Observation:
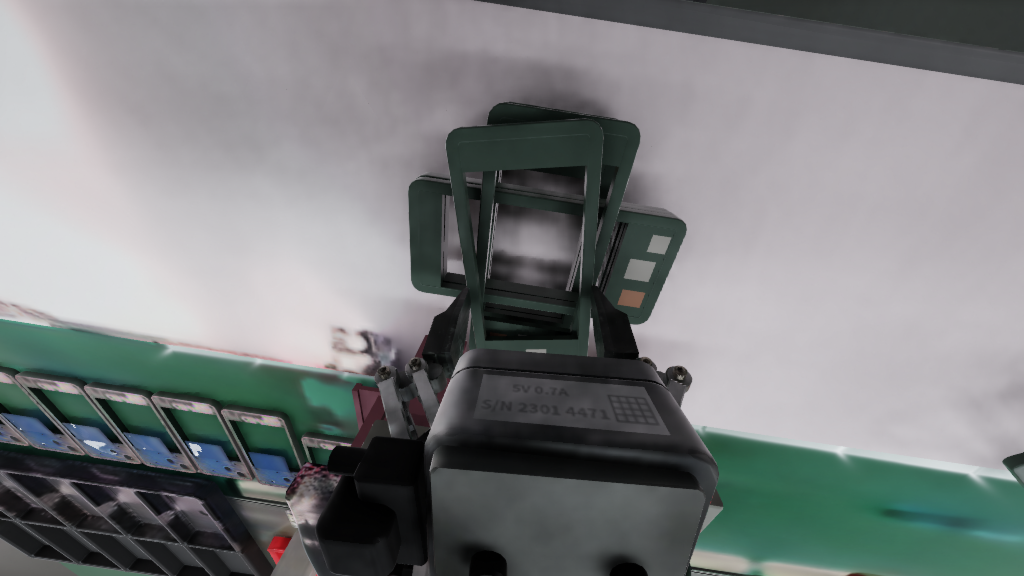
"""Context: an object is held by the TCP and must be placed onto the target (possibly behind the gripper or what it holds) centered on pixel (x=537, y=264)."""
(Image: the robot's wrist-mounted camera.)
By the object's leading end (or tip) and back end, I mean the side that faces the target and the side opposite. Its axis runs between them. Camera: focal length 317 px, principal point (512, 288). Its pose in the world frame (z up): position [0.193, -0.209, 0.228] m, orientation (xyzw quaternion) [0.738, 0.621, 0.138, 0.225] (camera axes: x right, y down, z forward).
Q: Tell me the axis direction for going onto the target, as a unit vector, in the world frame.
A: [0.00, 0.00, -1.00]
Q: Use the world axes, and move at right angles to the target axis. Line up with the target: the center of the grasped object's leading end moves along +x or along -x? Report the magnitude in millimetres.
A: 4 mm -x
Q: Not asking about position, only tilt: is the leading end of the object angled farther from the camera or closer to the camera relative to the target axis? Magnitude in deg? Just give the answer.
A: 0.3° farther
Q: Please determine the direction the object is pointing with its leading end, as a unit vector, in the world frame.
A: [0.00, -0.02, -1.00]
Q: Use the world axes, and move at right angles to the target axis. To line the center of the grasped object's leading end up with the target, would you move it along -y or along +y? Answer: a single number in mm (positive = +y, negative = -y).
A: 6
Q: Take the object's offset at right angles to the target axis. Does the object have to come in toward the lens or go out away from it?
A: in
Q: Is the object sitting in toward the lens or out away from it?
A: out
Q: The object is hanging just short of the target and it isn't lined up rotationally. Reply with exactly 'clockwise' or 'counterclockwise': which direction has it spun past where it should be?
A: counterclockwise
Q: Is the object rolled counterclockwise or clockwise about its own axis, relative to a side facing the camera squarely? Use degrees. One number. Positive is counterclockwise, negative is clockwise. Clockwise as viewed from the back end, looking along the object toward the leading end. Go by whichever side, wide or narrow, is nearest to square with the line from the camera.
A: 3.4
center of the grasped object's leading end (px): (528, 272)
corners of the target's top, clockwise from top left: (487, 99), (647, 123), (570, 371), (467, 355)
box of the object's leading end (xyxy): [445, 116, 602, 371]
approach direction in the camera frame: [0.08, -0.50, 0.86]
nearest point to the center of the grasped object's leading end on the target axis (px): (537, 265)
